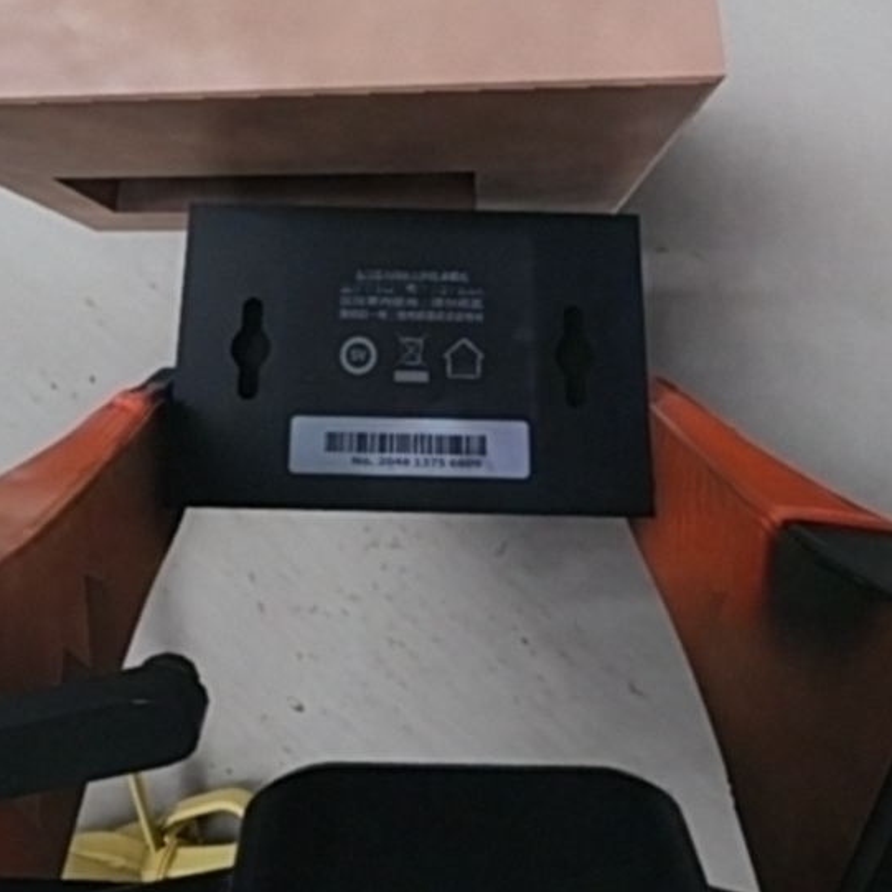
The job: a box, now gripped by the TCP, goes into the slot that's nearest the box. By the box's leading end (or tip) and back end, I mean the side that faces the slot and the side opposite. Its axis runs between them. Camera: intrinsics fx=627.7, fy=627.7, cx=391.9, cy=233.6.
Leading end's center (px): (412, 221)
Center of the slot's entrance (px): (274, 194)
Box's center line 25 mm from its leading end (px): (409, 348)
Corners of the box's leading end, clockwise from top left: (189, 202), (638, 214), (597, 237), (221, 227)
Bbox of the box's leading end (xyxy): [189, 202, 638, 237]
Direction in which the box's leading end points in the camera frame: [0.02, -0.98, 0.19]
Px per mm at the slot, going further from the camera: 1.6
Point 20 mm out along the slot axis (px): (267, 290)
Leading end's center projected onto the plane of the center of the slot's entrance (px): (412, 194)
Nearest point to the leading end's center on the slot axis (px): (272, 221)
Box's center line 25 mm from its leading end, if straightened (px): (410, 348)
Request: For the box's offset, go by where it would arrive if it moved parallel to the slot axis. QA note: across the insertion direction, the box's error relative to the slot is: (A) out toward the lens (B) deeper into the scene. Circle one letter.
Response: A
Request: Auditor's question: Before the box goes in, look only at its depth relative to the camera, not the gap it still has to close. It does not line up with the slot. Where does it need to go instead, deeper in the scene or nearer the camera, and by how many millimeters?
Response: Deeper in the scene, 5 mm
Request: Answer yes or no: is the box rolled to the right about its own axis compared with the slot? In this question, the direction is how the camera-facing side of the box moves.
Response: Yes
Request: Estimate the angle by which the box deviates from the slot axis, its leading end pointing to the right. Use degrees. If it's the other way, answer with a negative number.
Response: 0
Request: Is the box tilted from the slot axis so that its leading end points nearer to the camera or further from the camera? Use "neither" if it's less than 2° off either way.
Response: Nearer
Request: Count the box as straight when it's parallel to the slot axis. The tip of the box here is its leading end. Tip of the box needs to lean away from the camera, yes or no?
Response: Yes
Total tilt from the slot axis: 4°
